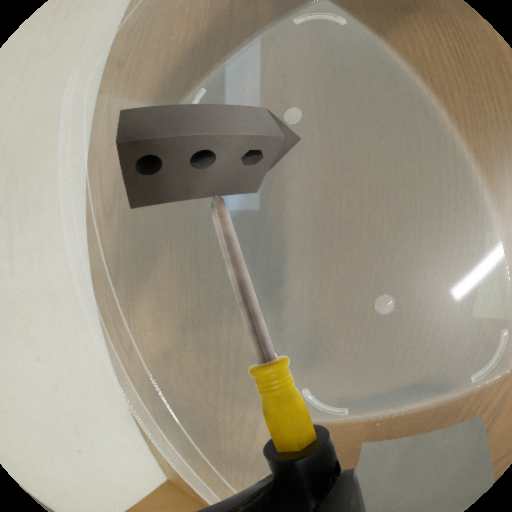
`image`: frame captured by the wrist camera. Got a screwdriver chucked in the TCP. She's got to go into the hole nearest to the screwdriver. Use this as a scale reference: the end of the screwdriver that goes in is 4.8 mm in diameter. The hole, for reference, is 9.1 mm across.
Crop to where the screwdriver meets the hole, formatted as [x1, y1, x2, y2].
[80, 80, 310, 310]
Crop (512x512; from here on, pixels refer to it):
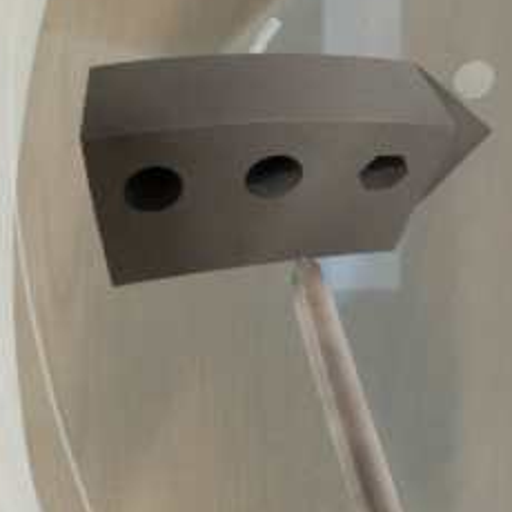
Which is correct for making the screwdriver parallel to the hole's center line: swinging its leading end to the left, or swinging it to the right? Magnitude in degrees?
Left, 1°
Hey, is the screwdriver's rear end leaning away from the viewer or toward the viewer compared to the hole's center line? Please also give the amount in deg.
Away, 1°
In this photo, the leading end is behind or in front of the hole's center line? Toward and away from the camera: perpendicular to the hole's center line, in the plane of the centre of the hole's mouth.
In front
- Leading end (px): (299, 252)
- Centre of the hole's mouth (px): (274, 177)
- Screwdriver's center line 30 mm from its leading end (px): (365, 469)
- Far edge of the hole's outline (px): (279, 196)
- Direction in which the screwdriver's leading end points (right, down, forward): [-0.31, -0.90, 0.31]
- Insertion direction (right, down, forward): [-0.32, -0.89, 0.31]
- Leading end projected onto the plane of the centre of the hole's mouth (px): (274, 170)
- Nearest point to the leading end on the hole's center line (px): (298, 259)
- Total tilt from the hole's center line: 1°
